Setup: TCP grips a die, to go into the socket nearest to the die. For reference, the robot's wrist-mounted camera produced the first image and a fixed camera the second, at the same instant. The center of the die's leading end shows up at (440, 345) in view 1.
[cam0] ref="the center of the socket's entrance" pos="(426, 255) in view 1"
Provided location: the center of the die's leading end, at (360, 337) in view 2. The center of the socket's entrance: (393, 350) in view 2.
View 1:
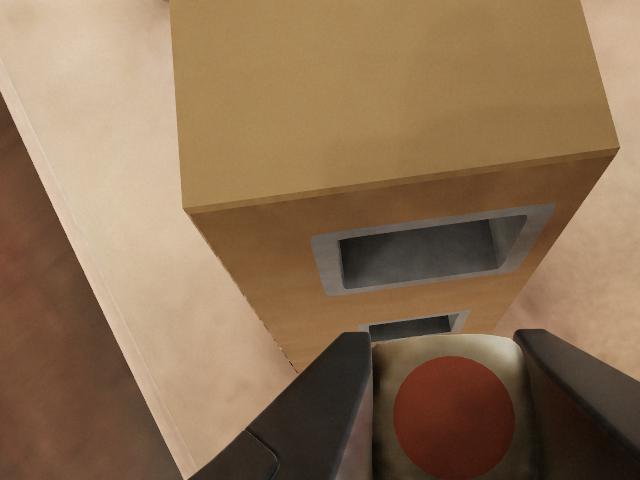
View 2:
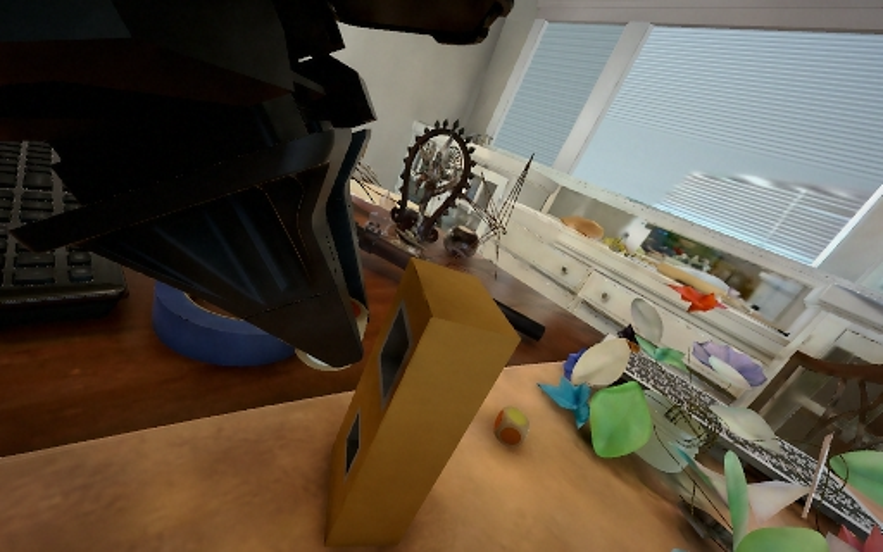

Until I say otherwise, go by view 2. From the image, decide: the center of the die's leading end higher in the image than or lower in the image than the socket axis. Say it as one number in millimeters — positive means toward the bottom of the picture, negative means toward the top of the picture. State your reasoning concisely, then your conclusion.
Leading end at (360, 337), socket at (393, 350)
Gap along the axis ≈ 14.1 mm
Pushed straight in, it lands at (395, 344)
Its miss has a component of 6.4 px toward the top of the picture
Scale that way ≈ 2.57 px/mm
Offset = 6.4 / 2.57 = 2.5 mm
Answer: -2.5
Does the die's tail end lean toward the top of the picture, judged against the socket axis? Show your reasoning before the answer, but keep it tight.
Leading end at (360, 337)
10 mm back along its center line: (334, 331)
If it were straight, that would be at (334, 332)
The difference has a component of 0.8 px toward the top of the picture
At about 2.74 px/mm, that's 0.8 / 2.74 = 0.3 mm
Its tail end leans asin(0.3 / 10) = 2° that way, so its leading end points toward the bottom of the picture
Answer: yes
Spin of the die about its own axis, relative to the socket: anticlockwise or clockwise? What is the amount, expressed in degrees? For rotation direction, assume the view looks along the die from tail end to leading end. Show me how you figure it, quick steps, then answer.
Across its leading end, its midline runs from (353, 358) to (368, 314)
Matched to the socket, that would run from (353, 358) to (368, 314)
So it's rolled about 0°
Answer: 0°
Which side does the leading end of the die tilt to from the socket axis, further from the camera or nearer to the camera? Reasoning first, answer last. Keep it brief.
If it were straight, the die would be seen about 80° from end-on
It's seen about 85° from end-on
Its tail end leans 85 - 80 = 5° further from the camera, so its leading end points nearer to the camera
Answer: nearer
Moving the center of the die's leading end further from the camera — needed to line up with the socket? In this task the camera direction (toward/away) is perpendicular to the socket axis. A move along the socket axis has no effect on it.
yes
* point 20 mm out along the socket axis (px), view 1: (449, 389)
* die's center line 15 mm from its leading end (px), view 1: (448, 455)
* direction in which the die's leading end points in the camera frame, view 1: [-0.03, -0.96, 0.29]
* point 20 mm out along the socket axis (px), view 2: (343, 340)
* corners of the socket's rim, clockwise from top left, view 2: (401, 306), (409, 345), (384, 400), (380, 355)
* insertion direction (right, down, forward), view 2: [0.89, 0.27, 0.36]
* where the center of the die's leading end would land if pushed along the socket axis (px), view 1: (424, 250)
